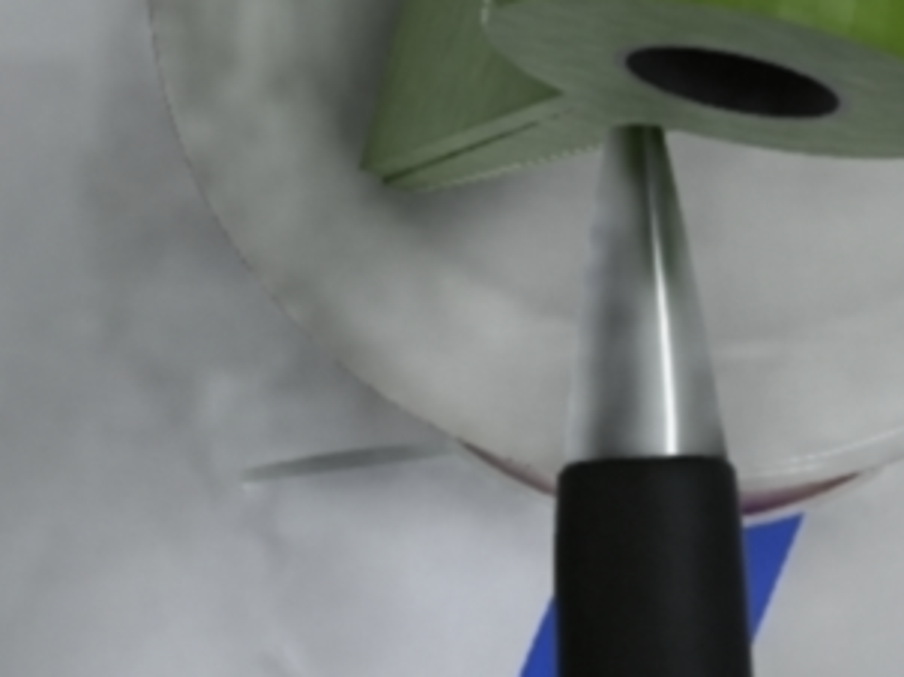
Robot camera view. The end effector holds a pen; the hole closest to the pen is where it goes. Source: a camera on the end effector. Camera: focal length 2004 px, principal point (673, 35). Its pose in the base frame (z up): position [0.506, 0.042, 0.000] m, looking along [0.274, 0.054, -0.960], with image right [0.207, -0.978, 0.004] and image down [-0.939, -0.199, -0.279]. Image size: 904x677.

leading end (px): (634, 130)
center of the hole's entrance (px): (732, 83)
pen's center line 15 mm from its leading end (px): (644, 390)
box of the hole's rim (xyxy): [625, 46, 839, 117]
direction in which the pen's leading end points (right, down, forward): [-0.04, -0.96, 0.27]
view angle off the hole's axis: 75°
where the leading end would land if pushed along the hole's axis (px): (639, 105)
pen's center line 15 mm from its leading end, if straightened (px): (577, 384)
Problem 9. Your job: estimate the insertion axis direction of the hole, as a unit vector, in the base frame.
[1.00, 0.00, 0.00]
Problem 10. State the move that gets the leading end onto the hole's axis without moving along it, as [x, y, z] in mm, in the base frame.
[0.0, -5.2, 9.1]
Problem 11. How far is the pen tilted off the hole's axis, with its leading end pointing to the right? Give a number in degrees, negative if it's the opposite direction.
-14
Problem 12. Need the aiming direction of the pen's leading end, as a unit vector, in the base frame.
[0.97, 0.25, 0.01]
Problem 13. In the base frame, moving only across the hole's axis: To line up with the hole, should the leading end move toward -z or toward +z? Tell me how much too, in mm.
9.1 mm +z
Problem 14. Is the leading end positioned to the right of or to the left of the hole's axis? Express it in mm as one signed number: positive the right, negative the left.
-4.8
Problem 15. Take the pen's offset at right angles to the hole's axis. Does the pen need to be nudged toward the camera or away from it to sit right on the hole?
Toward it
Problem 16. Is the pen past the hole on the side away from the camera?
Yes
